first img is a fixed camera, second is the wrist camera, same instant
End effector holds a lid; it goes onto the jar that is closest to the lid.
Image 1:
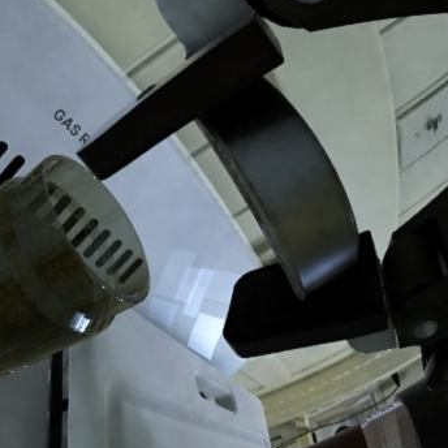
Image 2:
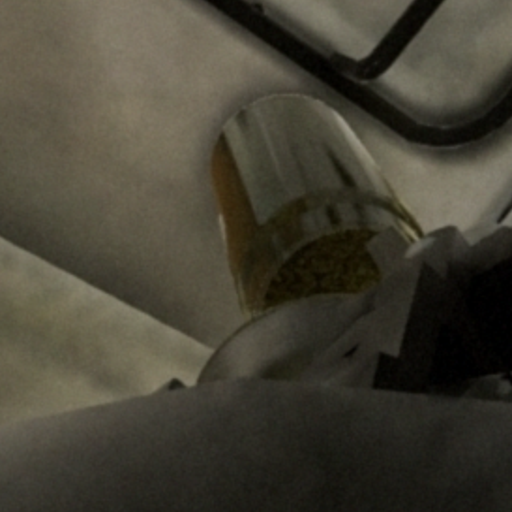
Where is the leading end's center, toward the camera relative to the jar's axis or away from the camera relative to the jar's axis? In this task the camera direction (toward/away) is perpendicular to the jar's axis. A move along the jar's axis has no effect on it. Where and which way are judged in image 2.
toward
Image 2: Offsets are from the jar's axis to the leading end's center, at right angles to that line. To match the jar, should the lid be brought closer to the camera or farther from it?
Farther
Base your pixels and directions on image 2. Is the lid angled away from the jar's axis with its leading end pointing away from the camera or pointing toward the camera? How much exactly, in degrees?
toward, 1°
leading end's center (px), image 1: (245, 198)
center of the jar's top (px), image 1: (102, 223)
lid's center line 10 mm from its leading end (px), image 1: (285, 172)
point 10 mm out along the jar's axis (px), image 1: (137, 201)
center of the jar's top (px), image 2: (349, 308)
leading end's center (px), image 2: (321, 406)
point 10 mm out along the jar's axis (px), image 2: (360, 335)
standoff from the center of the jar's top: 31 mm
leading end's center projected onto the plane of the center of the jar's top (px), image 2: (292, 312)
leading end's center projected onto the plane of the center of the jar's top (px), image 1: (125, 270)
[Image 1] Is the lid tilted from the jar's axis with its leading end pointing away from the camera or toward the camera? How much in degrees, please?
toward, 1°
